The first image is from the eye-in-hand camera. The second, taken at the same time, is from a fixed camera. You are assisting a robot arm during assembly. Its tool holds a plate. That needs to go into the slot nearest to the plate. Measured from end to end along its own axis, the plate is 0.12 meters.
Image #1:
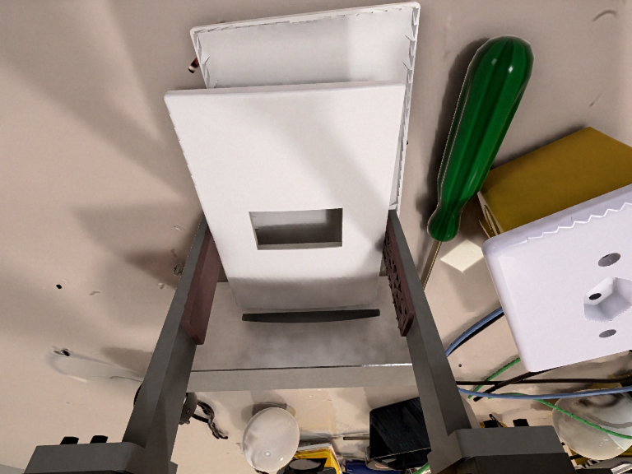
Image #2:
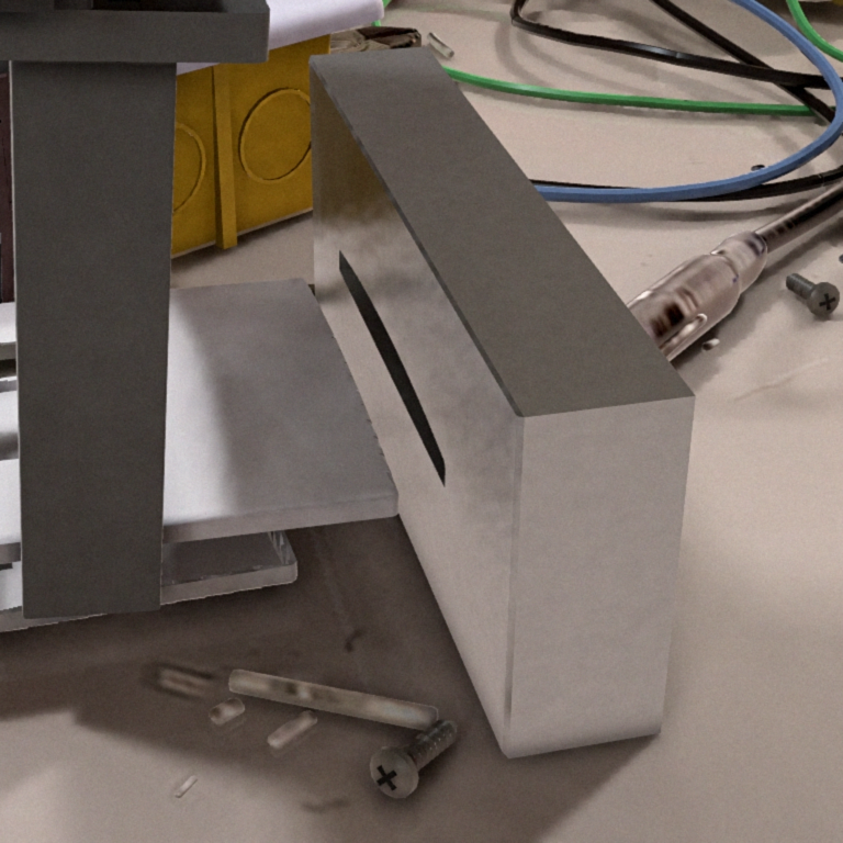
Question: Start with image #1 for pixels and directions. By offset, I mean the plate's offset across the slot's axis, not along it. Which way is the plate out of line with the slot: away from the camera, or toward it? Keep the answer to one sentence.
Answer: It is out of line away from the camera.
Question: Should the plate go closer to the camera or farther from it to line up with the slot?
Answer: Closer
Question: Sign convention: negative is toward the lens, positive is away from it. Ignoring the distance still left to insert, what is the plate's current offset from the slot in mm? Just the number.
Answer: 3.7
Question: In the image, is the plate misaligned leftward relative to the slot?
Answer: Yes
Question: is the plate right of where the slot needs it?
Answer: no
